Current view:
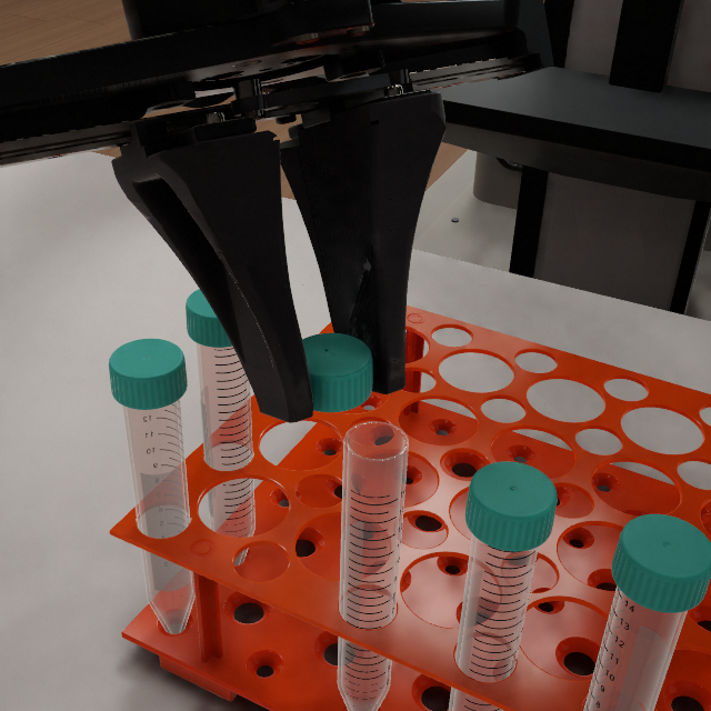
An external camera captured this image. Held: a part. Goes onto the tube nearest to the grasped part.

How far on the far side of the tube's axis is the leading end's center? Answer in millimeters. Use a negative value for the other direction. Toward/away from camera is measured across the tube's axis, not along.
9
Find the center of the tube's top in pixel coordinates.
[376, 441]
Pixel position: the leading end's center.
[330, 388]
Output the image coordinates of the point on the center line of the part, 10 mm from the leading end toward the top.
[330, 355]
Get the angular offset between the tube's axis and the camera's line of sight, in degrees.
51 deg
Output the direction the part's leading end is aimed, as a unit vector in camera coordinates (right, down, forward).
[-0.01, 0.83, 0.55]
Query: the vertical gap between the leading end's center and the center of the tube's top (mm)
9 mm
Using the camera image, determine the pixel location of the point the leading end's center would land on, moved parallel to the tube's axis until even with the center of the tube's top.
[330, 416]
